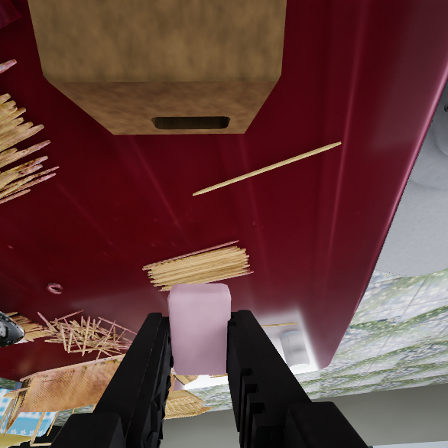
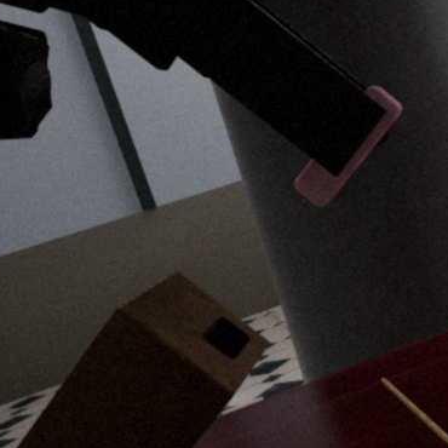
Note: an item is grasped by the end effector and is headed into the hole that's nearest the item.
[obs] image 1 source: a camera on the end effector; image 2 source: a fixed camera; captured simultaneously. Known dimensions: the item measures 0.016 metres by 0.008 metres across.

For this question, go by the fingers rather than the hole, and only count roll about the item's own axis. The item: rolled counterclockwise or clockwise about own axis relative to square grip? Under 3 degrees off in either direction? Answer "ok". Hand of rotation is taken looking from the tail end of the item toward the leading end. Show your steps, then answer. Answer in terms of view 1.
Across its leading end, its midline runs from (169, 287) to (229, 286)
Square in the fingers, that would run from (169, 287) to (229, 285)
So it's rolled about 2° counterclockwise
Final answer: ok
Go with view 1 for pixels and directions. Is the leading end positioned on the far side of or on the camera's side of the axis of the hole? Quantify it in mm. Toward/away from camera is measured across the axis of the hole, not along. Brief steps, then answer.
View 1: leading end at (199, 286), hole at (191, 123)
View 2: leading end at (310, 194), hole at (227, 337)
Let g be the gap along the axis, d the offset away from view 1's camera, and s the offset to the right in view 1
s ≈ 0.6 mm
In view 1 it looks 34.3 mm out along the axis: 0.97 g + 0.26 d = 34.3
In view 2 it looks -4.4 mm across the axis (right is positive): 1.0 d + 0.05 s = -4.4
Solving: g = 36.5 mm, d = -4.4 mm
Final answer: Camera's side, 4.4 mm
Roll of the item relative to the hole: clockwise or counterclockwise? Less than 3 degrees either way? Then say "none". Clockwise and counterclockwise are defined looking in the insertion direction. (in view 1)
none
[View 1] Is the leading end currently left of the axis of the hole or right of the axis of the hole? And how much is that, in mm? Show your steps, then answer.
Leading end at (199, 286), hole at (191, 123)
Gap along the axis ≈ 36.6 mm
Pushed straight in, it lands at (194, 116)
Its miss has a component of 3.1 px right
Scale that way ≈ 4.72 px/mm
Offset = 3.1 / 4.72 = 0.7 mm
Final answer: Right, 0.7 mm
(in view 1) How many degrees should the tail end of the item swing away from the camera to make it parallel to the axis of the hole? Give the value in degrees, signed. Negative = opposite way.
-1
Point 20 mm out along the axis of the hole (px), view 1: (194, 218)
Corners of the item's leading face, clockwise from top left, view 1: (171, 282), (228, 281), (231, 292), (166, 293)
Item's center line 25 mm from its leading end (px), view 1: (201, 365)
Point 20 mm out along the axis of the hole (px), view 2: (280, 268)
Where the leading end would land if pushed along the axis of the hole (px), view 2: (212, 324)
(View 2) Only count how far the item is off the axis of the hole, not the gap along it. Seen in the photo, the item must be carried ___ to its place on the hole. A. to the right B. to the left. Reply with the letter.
A
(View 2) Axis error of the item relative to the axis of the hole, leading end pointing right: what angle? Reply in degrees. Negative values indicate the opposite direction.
-1
